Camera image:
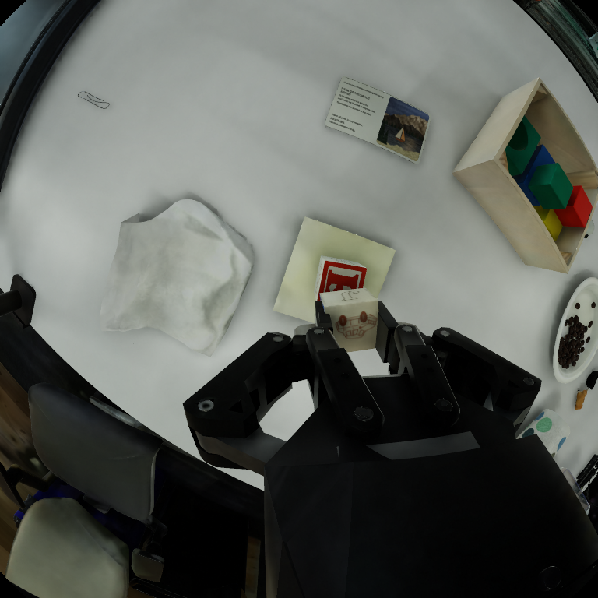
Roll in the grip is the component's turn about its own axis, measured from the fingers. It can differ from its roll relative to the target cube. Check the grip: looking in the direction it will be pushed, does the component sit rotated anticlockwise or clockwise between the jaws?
It sits rotated anticlockwise between the jaws.
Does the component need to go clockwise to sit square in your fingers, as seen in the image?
Yes
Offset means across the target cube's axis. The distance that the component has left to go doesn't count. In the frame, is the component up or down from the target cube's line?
It's down from the line in the frame.
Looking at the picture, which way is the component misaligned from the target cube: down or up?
Down
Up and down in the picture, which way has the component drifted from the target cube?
Down
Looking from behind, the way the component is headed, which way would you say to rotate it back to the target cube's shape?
Clockwise.
